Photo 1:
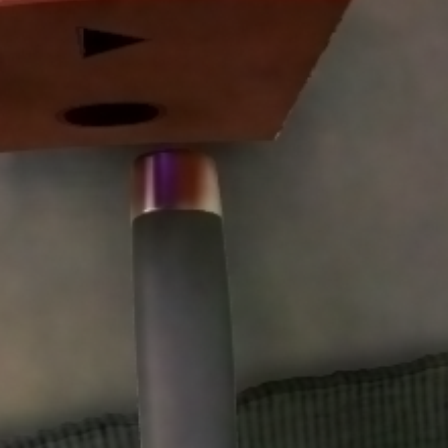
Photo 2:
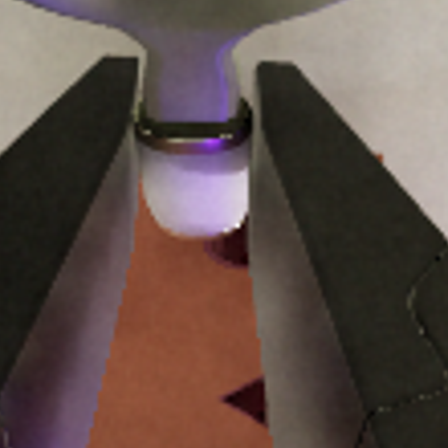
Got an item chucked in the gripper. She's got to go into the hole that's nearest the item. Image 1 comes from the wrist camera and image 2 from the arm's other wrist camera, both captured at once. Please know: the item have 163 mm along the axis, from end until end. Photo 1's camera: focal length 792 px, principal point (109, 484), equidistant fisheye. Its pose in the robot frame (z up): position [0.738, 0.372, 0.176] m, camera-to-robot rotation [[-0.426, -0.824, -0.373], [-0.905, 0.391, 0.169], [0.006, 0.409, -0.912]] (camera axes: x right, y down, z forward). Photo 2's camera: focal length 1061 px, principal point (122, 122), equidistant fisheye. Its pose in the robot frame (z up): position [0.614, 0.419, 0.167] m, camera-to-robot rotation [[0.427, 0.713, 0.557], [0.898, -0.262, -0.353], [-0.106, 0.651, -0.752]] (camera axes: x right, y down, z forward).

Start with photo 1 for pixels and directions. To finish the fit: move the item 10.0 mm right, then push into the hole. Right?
No. That move goes the wrong way. Tilt the item's rear end 19.1° away from the camera, pivoting on its leading end. Shift the item 10.0 mm left. Then guide it straight in.
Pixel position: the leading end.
(173, 162)
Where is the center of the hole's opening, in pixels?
(111, 115)
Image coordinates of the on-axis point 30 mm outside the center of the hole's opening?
(119, 284)
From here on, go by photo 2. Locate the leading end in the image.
(199, 214)
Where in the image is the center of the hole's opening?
(255, 236)
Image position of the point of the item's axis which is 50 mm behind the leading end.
(197, 158)
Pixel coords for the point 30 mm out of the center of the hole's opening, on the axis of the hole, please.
(262, 150)
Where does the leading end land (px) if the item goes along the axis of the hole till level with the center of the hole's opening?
(200, 238)
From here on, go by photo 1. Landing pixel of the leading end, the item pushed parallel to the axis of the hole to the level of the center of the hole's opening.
(169, 111)
